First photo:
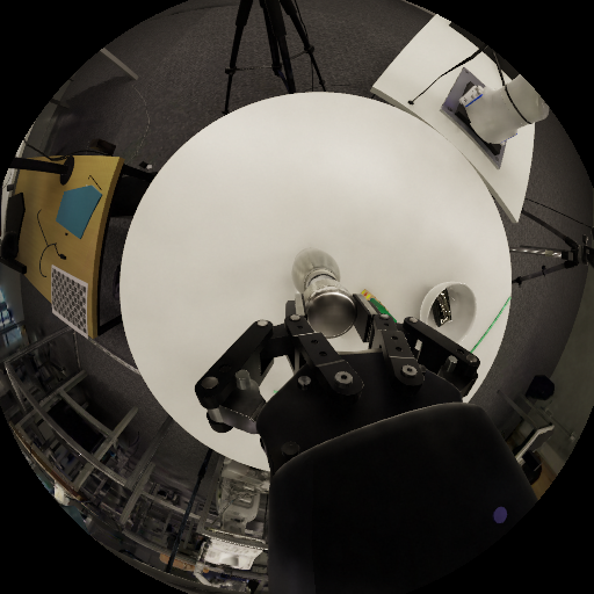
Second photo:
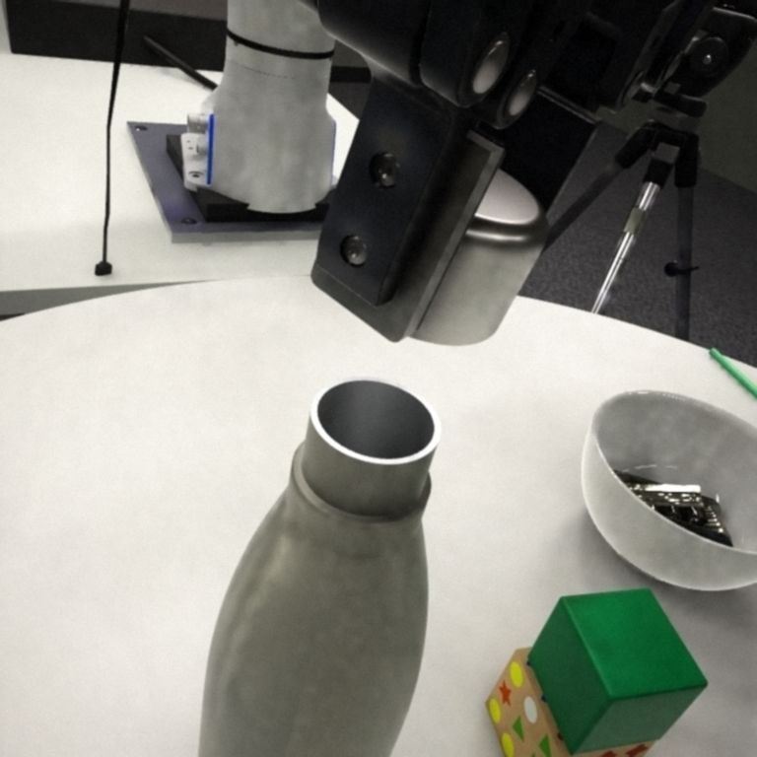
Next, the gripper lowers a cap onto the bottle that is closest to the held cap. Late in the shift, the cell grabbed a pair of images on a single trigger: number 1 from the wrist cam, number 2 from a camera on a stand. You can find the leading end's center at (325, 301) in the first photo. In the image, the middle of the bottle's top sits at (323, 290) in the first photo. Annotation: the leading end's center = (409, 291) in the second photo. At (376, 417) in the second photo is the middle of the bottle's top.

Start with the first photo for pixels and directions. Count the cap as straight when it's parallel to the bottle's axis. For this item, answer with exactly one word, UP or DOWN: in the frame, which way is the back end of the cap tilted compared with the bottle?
DOWN
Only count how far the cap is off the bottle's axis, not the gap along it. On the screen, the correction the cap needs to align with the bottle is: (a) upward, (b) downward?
(a) upward
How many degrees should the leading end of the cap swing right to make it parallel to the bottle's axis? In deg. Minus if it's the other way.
4
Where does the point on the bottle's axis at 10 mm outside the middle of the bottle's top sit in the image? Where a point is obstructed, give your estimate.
(324, 292)
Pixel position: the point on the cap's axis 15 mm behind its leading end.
(329, 309)
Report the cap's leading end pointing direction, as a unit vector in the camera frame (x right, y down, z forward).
[-0.06, -0.37, 0.93]
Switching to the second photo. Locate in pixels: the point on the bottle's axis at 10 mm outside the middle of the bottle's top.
(384, 384)
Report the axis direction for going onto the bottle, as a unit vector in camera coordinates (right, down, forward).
[-0.19, 0.79, 0.58]
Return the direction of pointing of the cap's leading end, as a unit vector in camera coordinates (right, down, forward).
[-0.34, 0.75, 0.58]
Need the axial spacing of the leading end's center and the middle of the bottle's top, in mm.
36.6
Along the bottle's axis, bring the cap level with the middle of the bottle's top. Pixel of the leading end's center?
(376, 423)
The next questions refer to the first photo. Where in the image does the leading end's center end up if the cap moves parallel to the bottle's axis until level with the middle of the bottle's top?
(321, 291)
